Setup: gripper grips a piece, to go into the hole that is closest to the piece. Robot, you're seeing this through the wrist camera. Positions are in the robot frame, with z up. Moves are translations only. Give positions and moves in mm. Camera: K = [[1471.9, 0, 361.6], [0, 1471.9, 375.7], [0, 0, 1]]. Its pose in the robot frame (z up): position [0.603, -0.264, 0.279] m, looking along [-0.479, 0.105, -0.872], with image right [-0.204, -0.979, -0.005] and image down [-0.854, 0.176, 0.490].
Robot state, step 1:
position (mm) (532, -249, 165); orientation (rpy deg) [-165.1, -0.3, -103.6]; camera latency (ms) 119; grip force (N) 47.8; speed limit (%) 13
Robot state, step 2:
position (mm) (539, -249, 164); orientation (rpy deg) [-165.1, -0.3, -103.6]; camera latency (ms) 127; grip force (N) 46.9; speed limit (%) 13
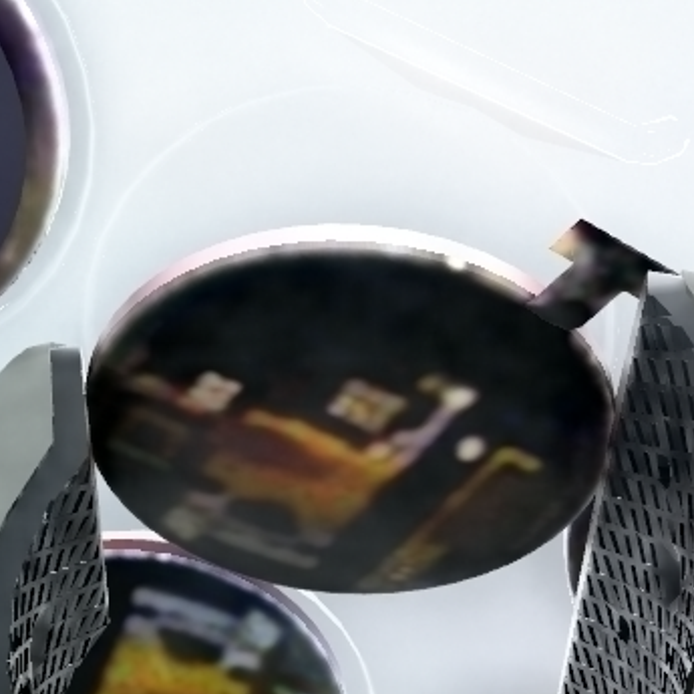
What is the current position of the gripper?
(539, -249, 164)

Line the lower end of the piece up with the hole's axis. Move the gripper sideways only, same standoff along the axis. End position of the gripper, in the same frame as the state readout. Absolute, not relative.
(542, -250, 164)

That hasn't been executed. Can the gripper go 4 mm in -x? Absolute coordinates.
(535, -249, 164)
